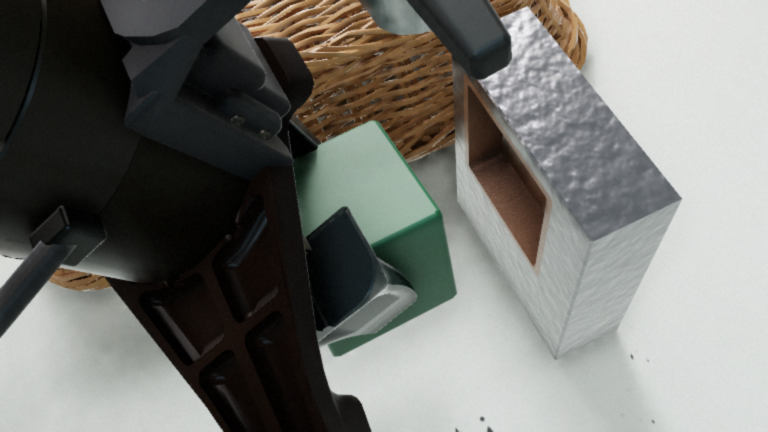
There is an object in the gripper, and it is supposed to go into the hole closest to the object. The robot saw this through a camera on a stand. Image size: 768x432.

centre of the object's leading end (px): (418, 208)
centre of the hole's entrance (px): (502, 179)
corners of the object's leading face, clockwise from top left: (375, 115), (443, 212), (459, 296), (399, 204)
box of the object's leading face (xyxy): [375, 115, 459, 296]
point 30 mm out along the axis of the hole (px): (427, 214)
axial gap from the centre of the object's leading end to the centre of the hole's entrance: 32.7 mm
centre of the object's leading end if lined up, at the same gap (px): (420, 217)
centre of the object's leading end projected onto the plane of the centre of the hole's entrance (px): (501, 169)
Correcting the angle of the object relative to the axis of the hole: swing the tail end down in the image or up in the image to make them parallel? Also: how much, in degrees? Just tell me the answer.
up, 1.5°
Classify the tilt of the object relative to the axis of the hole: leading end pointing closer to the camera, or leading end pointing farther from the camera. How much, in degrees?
farther, 0.7°
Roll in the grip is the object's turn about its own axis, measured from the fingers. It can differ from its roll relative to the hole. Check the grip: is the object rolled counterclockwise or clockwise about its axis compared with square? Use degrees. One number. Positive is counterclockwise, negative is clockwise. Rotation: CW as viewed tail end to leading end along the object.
10.4
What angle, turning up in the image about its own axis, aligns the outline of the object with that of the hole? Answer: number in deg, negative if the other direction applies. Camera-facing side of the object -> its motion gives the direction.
-9.1
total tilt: 1.7°
